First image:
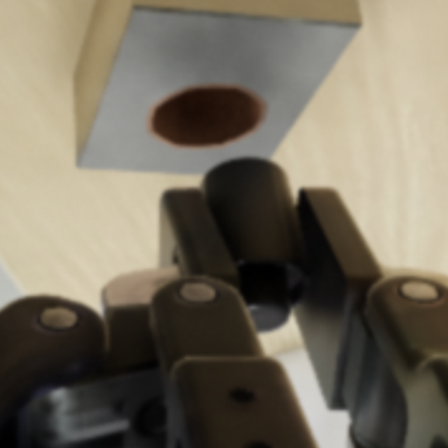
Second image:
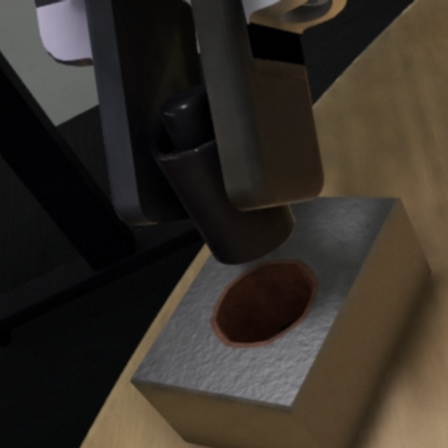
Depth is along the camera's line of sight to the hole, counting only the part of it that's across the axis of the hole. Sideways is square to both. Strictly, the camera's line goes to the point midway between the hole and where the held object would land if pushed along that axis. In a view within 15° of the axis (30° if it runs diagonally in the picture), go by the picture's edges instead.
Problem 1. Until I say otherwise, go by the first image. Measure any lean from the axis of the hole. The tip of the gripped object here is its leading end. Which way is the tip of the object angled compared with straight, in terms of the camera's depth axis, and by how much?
Away from the camera, 11°
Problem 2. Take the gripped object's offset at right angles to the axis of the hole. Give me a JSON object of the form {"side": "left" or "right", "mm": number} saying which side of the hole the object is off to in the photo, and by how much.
{"side": "right", "mm": 5}
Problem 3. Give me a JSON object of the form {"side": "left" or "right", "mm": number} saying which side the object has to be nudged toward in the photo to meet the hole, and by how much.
{"side": "left", "mm": 5}
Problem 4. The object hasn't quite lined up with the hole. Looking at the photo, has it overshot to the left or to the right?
It has overshot to the right.
